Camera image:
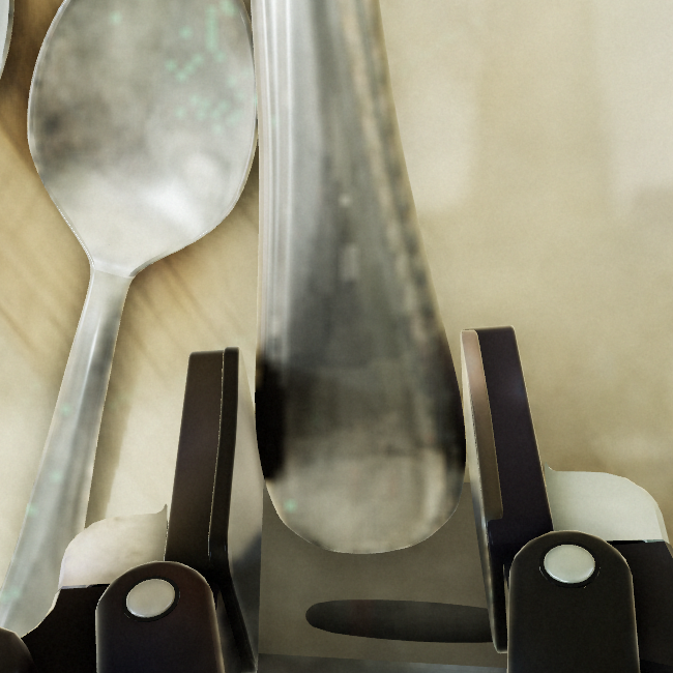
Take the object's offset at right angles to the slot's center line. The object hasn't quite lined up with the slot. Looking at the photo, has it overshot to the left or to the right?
It has overshot to the left.

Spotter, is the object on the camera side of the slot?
Yes

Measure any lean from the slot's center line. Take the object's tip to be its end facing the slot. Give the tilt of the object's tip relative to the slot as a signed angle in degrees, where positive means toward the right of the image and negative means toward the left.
+7.6°

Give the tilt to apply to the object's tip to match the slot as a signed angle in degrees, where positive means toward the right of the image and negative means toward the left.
-7.6°

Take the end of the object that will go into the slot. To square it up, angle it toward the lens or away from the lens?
Toward the lens

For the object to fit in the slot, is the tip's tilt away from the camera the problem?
Yes
